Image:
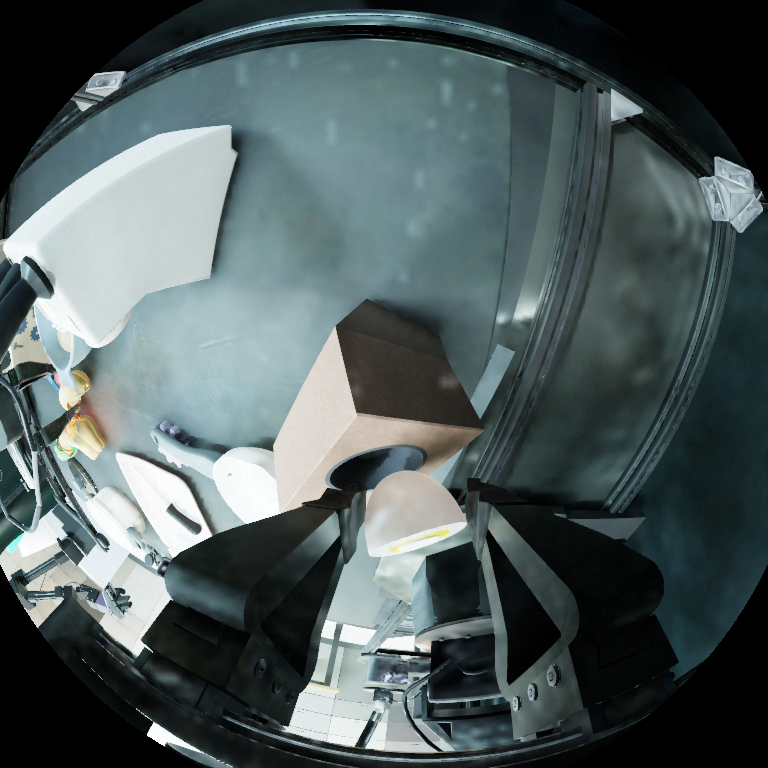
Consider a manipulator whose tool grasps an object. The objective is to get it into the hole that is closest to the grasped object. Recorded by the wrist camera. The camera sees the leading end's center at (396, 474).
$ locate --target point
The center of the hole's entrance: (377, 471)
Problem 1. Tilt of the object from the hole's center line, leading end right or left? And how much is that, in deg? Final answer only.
left, 0.4°
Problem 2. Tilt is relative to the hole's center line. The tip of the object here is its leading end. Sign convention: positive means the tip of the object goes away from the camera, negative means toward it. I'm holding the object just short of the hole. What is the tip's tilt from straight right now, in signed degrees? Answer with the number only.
1.6
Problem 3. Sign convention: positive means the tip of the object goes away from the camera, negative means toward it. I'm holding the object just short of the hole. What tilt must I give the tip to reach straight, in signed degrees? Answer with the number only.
-1.6
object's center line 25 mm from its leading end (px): (415, 532)
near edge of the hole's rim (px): (369, 451)
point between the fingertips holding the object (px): (416, 490)
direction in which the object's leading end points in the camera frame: [-0.26, -0.72, 0.64]
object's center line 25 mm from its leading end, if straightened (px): (415, 532)
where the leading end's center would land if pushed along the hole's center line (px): (394, 467)
